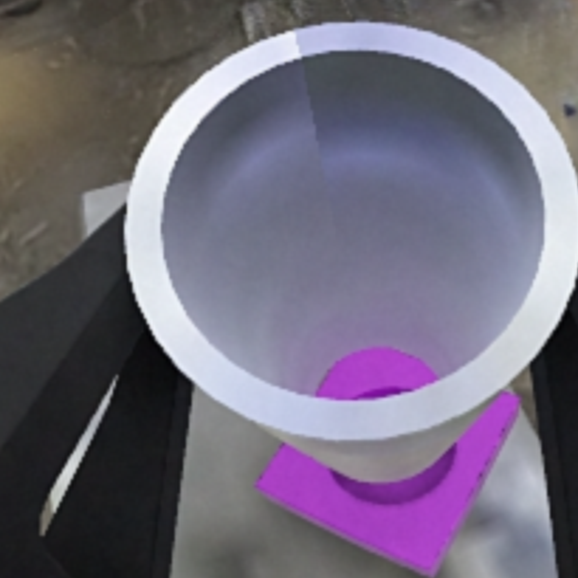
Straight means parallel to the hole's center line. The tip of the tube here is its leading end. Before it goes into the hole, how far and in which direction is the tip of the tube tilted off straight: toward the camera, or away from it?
13° away from the camera
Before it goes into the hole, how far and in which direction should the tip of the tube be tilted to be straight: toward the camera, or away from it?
13° toward the camera
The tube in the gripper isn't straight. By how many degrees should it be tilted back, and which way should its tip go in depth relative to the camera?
13°, tip toward the camera
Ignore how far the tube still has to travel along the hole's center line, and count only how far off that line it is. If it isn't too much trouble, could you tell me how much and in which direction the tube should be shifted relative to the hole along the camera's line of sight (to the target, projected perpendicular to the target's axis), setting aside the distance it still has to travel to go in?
6 mm away from the camera
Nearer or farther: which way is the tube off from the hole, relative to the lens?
Nearer
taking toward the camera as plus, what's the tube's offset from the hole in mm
+6 mm
